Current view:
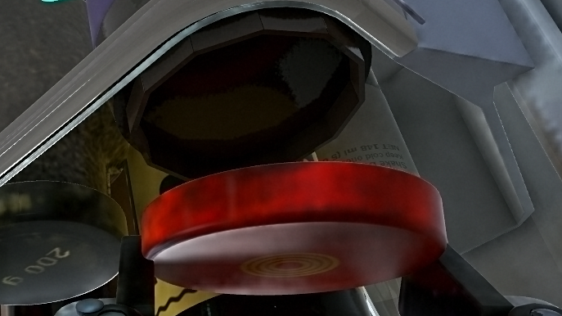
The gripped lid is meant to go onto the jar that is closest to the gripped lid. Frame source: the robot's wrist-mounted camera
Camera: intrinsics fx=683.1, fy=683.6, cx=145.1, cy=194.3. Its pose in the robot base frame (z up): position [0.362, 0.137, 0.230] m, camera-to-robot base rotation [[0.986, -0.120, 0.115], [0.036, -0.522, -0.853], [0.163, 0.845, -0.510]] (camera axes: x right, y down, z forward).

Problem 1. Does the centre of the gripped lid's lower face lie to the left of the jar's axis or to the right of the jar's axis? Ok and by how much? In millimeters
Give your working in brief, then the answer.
Leading end at (285, 217), jar at (249, 118)
Gap along the axis ≈ 27.3 mm
Pushed straight on, it lands at (255, 120)
Its miss has a component of 4.9 px to the right
Scale that way ≈ 4.22 px/mm
Offset = 4.9 / 4.22 = 1.2 mm
So: right, 1.2 mm
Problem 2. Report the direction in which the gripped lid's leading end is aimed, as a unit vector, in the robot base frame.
[0.15, 0.19, -0.97]
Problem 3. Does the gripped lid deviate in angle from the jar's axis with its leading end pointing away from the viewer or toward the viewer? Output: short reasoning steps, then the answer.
Leading end at (285, 217)
10 mm back along its center line: (288, 261)
If it were straight, that would be at (297, 257)
The difference has a component of 2.3 px away from the viewer
At about 1.81 px/mm, that's 2.3 / 1.81 = 1.3 mm
Its tail end leans asin(1.3 / 10) = 7° that way, so its leading end points toward the viewer
So: toward
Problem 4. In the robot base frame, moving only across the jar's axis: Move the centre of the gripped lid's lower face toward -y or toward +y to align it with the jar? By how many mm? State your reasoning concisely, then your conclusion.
Move to the right ≈ -1.2 mm, along [0.94, 0.34, 0.00]
Move away from the viewer ≈ -1.6 mm, along [0.34, -0.94, 0.00]
y: -1.2 × 0.34 + -1.6 × -0.94 = 1.1 mm
So: +y, 1.1 mm
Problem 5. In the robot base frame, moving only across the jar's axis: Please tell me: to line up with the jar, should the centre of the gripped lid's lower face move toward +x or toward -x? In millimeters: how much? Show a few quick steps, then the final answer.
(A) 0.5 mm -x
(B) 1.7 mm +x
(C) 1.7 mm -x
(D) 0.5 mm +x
Move to the right ≈ -1.2 mm, along [0.94, 0.34, 0.00]
Move away from the viewer ≈ -1.6 mm, along [0.34, -0.94, 0.00]
x: -1.2 × 0.94 + -1.6 × 0.34 = -1.7 mm
So: C
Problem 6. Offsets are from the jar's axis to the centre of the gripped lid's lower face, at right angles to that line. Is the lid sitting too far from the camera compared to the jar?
Yes
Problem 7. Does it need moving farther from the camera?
No.
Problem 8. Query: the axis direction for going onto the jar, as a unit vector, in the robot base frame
[0.00, 0.00, -1.00]
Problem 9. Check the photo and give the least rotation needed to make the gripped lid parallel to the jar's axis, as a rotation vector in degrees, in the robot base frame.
[-11, 9, 0]
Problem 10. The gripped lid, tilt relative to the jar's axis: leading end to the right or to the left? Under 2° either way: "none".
right
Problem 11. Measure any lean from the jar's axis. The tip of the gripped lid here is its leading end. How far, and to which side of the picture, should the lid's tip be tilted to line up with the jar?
12° to the left
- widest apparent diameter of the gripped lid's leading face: 300 px
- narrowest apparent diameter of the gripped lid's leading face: 94 px
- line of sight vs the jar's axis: 55°
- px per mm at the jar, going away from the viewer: 2.4
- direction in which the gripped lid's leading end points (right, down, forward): [0.00, -0.94, 0.35]
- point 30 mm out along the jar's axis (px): (282, 226)
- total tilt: 14°
